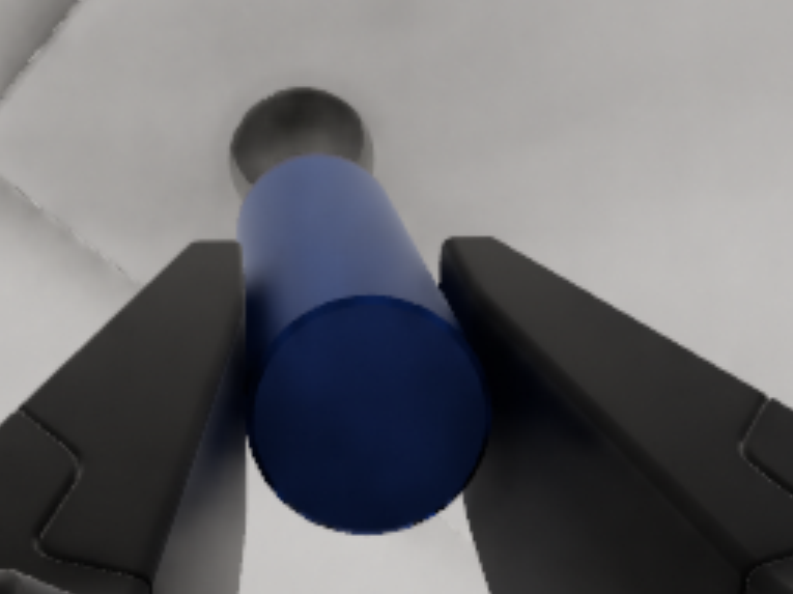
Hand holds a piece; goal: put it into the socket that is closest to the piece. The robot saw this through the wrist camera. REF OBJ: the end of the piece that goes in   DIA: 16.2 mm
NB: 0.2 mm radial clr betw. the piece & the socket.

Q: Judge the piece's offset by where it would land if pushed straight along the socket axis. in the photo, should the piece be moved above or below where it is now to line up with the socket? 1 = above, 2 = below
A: 1
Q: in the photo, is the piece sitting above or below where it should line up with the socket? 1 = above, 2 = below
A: 2
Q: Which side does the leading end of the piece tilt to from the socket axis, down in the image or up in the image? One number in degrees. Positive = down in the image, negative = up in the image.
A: 1
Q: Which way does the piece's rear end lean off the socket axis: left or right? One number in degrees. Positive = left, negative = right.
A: -1
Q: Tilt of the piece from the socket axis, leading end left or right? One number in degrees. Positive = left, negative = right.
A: 1
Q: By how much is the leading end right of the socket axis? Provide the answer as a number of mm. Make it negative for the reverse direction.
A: 1
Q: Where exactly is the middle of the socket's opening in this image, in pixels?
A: (301, 159)
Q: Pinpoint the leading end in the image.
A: (316, 231)
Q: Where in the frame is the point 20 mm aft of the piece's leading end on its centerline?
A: (332, 286)
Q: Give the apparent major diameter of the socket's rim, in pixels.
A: 145 px
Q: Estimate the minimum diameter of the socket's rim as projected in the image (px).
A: 140 px
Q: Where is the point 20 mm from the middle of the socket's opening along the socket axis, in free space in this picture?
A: (309, 197)
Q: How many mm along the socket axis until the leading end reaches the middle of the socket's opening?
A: Unclear when looking along the axis: about 15 to 32 mm. A side view would help.
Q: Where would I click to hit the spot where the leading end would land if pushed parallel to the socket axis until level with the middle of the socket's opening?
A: (306, 184)
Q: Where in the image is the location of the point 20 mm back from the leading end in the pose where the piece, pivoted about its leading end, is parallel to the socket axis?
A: (327, 288)
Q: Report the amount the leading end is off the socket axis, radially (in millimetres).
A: 3 mm
